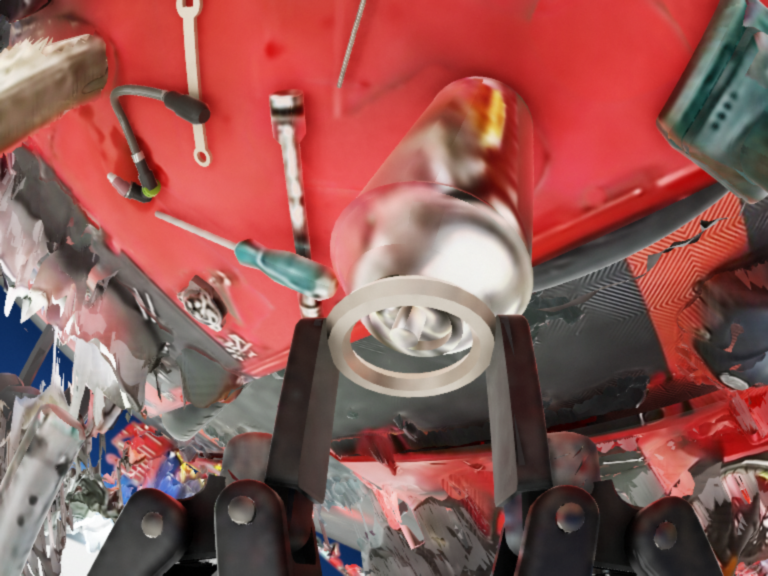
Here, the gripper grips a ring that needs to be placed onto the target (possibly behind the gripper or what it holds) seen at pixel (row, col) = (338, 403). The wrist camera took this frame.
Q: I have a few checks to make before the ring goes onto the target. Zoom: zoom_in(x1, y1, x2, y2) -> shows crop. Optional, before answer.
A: zoom_in(250, 220, 510, 480)
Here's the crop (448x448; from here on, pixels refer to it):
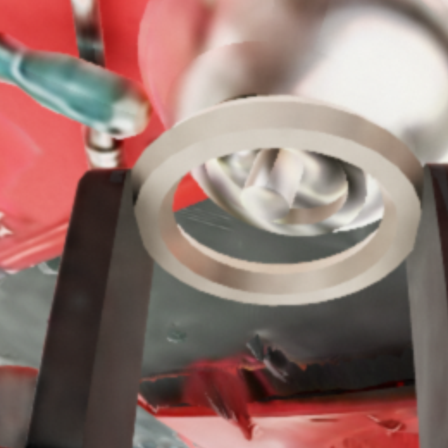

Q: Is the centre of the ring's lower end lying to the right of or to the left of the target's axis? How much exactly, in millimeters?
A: 1.6 mm right

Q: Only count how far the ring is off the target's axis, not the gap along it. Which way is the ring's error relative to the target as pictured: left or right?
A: Right

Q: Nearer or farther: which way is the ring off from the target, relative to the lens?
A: Nearer

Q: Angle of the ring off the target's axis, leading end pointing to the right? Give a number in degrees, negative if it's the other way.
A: -15

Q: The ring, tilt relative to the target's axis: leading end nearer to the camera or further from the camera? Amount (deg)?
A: 4 degrees further

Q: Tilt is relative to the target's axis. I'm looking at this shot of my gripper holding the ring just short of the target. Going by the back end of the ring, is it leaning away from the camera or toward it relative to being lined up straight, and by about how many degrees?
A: Toward the camera, 4°
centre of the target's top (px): [264, 203]
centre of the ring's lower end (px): [278, 199]
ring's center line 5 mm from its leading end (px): [277, 228]
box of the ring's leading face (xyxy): [134, 89, 422, 278]
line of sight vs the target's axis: 53 degrees
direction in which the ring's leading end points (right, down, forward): [0.06, -0.68, 0.73]
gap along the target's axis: 6.4 mm
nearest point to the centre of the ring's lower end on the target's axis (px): [252, 234]
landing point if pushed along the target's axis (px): [290, 166]
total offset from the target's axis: 10.4 mm
